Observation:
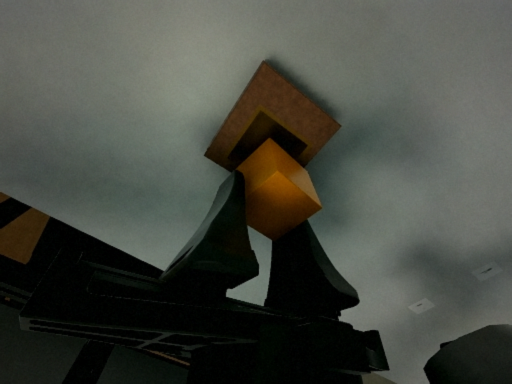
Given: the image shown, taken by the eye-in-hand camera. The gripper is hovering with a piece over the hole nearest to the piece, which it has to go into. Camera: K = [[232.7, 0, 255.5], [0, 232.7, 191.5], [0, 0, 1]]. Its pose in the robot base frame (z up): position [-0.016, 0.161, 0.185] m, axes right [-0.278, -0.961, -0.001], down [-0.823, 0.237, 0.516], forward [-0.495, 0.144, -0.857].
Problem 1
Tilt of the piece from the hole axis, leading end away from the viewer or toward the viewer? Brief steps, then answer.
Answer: If it were straight, the piece would be seen about 27° from end-on
It's seen about 35° from end-on
Its back end leans 35 - 27 = 8° away from the viewer, so its leading end points toward the viewer
Answer: Toward
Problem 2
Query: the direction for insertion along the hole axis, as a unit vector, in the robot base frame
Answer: [0.00, 0.00, -1.00]
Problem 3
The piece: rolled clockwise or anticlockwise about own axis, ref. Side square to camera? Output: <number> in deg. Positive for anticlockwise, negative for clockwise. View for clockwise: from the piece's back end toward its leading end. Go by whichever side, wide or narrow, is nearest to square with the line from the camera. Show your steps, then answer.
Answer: Across its leading end, its midline runs from (249, 189) to (289, 154)
Square to the camera, that would run from (241, 178) to (296, 167)
So it's rolled about 35° anticlockwise
Answer: 35
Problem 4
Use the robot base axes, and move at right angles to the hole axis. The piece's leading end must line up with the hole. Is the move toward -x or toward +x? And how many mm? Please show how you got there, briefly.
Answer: Move to the right ≈ 0.3 mm, along [-0.16, -0.99, 0.00]
Move away from the viewer ≈ -14.6 mm, along [-0.99, 0.16, 0.00]
x: 0.3 × -0.16 + -14.6 × -0.99 = 14.4 mm
Answer: 14.4 mm +x
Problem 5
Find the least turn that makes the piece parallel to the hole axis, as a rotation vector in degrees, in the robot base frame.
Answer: [-1, 8, 0]
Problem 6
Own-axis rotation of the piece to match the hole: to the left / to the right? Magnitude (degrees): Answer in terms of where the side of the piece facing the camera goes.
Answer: 9 degrees left
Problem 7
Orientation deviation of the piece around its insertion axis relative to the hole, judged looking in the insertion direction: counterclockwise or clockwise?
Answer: clockwise
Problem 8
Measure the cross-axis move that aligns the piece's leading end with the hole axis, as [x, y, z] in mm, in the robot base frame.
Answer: [14.3, -2.7, 0.0]
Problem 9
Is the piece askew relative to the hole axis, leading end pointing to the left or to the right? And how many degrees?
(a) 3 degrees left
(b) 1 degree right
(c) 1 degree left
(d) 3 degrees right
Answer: a
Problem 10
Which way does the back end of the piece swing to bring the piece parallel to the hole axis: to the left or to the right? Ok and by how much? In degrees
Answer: 3 degrees left
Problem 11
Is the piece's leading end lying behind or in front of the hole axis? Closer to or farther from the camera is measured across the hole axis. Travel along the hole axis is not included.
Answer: Behind
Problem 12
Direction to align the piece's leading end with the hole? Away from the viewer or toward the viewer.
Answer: Toward
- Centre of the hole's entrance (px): (266, 151)
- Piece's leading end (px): (268, 173)
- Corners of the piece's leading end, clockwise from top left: (229, 174), (269, 136), (307, 171), (267, 202)
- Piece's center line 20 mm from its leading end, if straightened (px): (269, 186)
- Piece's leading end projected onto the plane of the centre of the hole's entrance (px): (268, 170)
